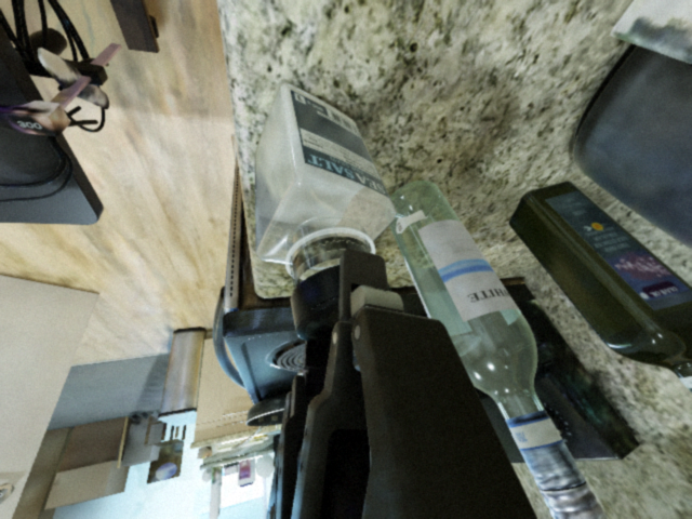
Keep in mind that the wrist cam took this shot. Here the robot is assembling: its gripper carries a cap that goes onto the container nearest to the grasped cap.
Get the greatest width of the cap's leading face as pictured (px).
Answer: 97
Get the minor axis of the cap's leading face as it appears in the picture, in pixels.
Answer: 44
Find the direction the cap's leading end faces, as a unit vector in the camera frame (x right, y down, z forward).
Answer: [-0.27, -0.80, 0.54]
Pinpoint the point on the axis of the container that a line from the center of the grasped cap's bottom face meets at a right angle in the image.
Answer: (338, 290)
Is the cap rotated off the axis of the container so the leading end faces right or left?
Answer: left
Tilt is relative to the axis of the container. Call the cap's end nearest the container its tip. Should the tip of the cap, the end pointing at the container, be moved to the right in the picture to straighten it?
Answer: Yes
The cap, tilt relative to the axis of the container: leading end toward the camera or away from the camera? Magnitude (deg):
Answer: 3° toward
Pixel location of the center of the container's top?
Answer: (336, 282)
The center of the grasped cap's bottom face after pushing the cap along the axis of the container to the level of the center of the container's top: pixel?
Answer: (337, 282)
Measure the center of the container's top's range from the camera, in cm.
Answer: 15.2 cm
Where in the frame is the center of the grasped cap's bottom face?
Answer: (338, 290)
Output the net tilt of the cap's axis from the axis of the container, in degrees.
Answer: 5
